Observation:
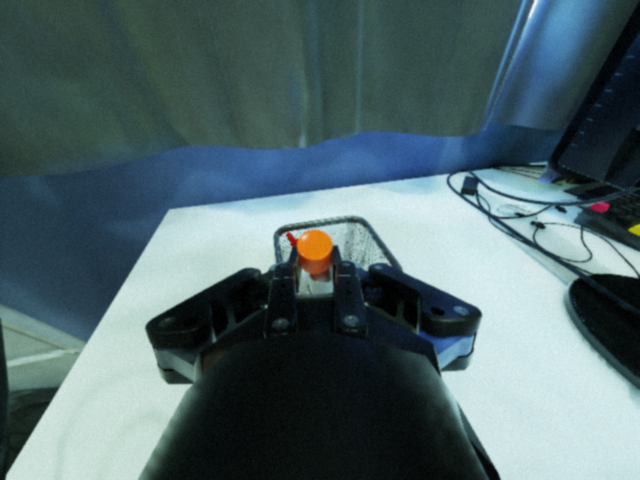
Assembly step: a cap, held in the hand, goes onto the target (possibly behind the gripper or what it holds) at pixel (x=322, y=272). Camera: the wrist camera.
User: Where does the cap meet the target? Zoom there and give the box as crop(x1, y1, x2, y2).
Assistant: crop(260, 190, 360, 290)
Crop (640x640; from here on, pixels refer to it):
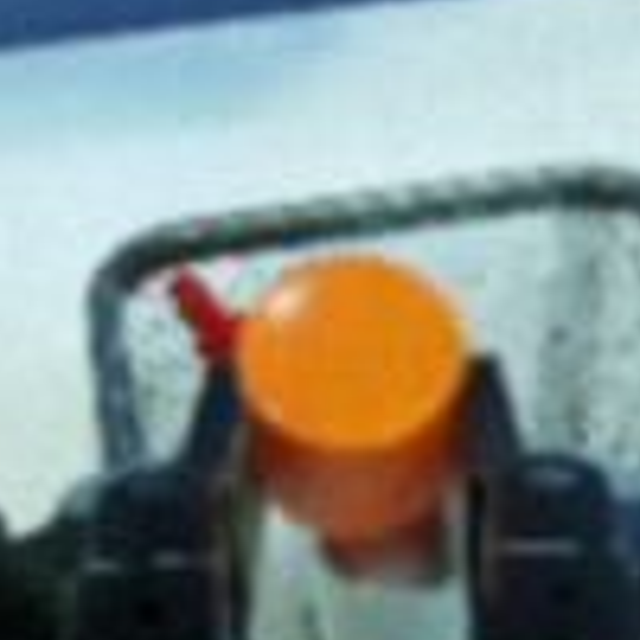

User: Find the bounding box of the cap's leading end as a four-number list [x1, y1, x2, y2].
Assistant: [252, 353, 458, 539]

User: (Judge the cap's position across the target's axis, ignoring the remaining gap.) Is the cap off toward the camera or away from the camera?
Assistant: away from the camera

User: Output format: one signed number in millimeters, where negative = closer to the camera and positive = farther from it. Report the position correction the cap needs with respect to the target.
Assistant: -7.0

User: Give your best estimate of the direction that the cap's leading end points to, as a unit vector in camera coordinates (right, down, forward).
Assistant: [0.01, 0.52, 0.85]

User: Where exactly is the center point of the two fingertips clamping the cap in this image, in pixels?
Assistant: (354,426)

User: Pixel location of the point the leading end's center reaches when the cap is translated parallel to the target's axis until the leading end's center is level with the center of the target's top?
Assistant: (356,488)

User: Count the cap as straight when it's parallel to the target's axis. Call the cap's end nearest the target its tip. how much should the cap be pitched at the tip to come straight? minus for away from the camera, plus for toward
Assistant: +21°

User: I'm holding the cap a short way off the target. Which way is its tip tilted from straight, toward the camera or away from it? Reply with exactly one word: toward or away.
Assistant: away

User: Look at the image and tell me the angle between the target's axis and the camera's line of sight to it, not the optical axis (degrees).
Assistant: 44°

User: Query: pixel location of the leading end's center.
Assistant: (355,443)

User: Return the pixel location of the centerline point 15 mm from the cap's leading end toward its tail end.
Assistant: (352,388)

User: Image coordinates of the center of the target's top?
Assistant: (402,525)

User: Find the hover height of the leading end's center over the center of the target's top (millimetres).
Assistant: 8.4 mm
